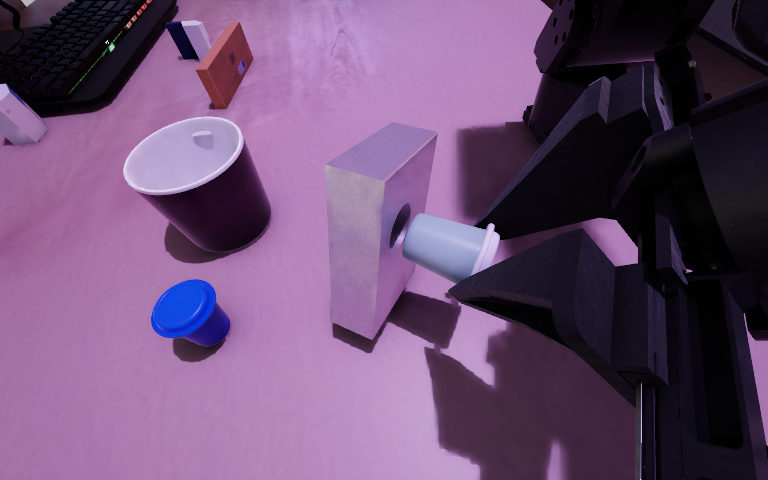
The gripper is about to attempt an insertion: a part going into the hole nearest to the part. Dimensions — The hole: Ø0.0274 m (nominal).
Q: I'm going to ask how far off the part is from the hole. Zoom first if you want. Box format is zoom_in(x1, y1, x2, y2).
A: zoom_in(360, 160, 520, 320)
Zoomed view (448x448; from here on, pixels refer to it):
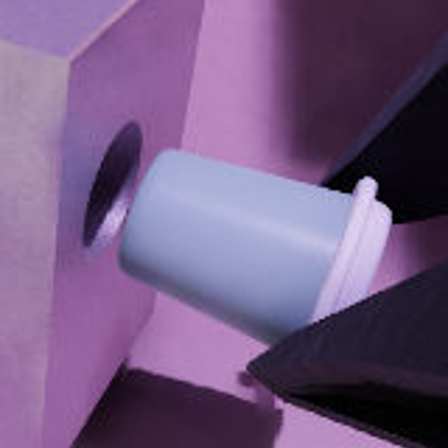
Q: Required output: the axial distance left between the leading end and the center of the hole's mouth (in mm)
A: 6.3 mm
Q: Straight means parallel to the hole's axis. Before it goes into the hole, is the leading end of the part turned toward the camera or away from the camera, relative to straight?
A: toward
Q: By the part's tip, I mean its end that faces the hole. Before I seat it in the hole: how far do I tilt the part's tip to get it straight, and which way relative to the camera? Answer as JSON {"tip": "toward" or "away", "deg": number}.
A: {"tip": "away", "deg": 4.6}
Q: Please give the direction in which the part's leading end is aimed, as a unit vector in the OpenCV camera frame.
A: [-0.91, -0.35, 0.23]
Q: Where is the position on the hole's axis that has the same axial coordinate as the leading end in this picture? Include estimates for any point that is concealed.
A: (144, 201)
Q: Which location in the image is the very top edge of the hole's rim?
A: (136, 122)
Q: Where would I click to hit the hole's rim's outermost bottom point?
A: (90, 260)
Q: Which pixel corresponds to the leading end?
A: (140, 209)
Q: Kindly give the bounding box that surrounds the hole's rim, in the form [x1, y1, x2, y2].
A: [82, 121, 141, 259]
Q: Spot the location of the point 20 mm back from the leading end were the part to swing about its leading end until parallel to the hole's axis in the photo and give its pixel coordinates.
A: (243, 243)
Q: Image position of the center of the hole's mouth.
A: (113, 191)
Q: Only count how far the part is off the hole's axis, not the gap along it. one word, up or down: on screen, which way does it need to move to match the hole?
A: up
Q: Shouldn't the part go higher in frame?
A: Yes
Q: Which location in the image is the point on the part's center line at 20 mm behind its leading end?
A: (243, 247)
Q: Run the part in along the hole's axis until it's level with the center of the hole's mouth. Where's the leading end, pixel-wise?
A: (109, 199)
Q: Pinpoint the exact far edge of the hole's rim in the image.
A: (131, 197)
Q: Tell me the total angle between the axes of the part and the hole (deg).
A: 5.1°
